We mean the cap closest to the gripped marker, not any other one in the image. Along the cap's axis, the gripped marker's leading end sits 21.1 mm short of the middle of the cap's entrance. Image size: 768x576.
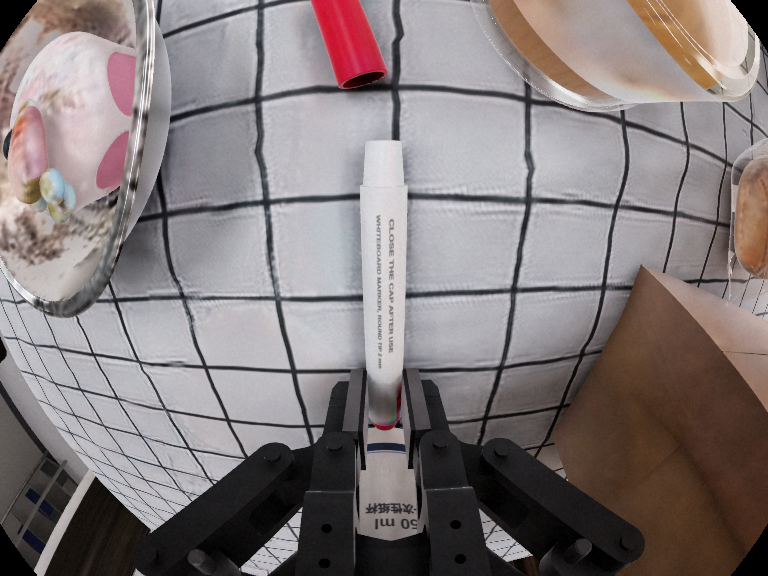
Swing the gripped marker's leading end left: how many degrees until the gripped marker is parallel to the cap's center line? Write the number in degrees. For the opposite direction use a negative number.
17
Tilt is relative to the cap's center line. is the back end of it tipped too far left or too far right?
left
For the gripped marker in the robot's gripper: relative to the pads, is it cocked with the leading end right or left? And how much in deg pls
0°
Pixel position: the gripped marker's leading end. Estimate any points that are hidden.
(383, 141)
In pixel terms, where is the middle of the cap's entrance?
(363, 79)
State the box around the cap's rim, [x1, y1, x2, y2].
[342, 71, 384, 87]
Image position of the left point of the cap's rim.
(342, 86)
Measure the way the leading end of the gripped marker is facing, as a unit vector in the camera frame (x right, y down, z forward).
[0.00, -0.91, -0.41]
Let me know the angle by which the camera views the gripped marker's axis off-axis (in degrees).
87°
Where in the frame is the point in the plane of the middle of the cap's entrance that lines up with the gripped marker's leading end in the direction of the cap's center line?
(362, 79)
